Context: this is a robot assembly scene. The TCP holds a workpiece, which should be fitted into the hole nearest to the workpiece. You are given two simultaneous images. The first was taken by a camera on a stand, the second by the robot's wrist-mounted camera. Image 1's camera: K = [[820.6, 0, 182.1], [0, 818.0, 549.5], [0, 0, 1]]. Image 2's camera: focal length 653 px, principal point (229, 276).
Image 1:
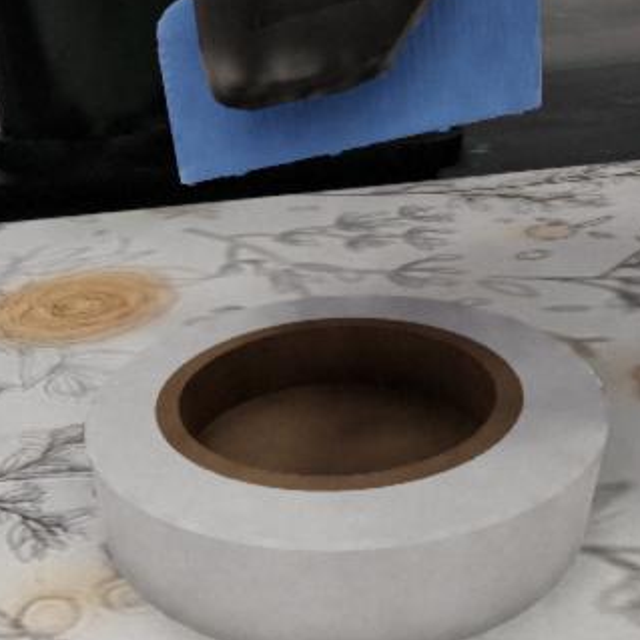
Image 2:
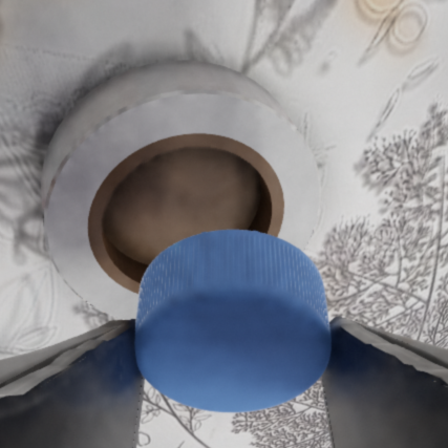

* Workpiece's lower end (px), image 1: (352, 150)
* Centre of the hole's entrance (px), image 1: (331, 390)
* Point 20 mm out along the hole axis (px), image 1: (330, 211)
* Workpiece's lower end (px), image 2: (231, 297)
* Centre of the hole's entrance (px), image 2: (189, 224)
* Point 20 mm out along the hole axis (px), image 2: (210, 285)
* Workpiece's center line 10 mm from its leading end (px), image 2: (232, 341)
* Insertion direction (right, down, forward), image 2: [-0.25, -0.63, 0.74]
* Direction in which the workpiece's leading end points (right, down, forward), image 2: [-0.01, -0.71, 0.71]
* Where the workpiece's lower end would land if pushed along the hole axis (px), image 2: (200, 215)
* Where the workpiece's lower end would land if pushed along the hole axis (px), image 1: (350, 398)
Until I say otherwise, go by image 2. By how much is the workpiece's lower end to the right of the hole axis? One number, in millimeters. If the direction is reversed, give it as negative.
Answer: +3
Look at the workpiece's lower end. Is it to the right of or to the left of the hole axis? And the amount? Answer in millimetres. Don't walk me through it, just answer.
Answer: 3 mm right
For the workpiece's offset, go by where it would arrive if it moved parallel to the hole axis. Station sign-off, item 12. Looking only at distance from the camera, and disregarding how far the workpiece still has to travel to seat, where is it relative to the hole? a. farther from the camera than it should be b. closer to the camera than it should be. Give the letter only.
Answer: b
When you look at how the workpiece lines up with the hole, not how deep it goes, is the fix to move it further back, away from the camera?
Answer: Yes
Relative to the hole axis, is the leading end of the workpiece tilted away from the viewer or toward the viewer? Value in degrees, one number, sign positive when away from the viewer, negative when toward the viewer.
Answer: -1
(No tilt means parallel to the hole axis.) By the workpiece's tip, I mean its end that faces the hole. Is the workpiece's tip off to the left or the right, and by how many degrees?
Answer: The right, 14°
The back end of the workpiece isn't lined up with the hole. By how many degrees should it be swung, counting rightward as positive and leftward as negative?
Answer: +14°
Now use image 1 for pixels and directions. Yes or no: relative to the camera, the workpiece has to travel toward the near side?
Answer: No
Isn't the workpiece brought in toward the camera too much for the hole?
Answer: Yes
